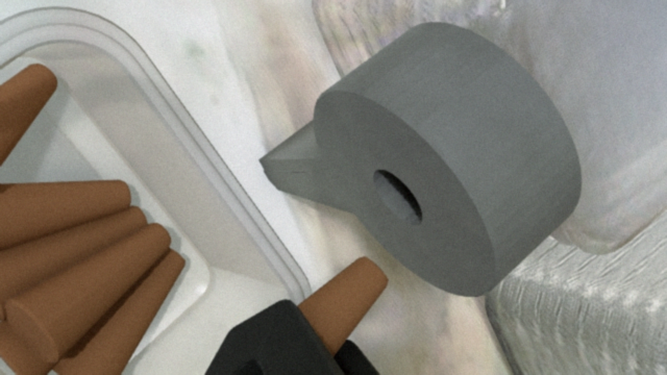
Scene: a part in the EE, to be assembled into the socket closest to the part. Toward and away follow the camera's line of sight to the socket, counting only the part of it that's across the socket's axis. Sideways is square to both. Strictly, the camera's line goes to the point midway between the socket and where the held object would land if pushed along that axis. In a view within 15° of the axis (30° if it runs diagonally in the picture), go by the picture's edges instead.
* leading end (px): [377, 267]
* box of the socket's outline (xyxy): [373, 169, 422, 225]
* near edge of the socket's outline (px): [407, 187]
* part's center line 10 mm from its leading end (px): [341, 303]
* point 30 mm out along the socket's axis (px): [287, 289]
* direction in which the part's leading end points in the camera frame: [0.71, -0.69, 0.16]
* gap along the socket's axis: 13.9 mm
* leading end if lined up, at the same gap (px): [348, 238]
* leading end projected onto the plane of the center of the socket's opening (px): [426, 224]
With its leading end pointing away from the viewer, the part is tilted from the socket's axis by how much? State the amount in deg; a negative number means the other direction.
-11.6
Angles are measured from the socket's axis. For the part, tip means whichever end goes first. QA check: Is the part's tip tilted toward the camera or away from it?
The tip is tilted 11.6° toward the camera.
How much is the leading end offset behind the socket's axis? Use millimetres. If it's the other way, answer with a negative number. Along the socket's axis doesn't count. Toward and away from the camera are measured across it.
-2.2
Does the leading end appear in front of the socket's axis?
yes
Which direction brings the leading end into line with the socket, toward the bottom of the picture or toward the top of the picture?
up
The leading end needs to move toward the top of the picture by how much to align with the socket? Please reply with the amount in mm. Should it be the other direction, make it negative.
8.0
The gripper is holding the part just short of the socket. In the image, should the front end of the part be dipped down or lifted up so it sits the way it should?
down
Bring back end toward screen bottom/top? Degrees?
Toward screen top, 4.7°
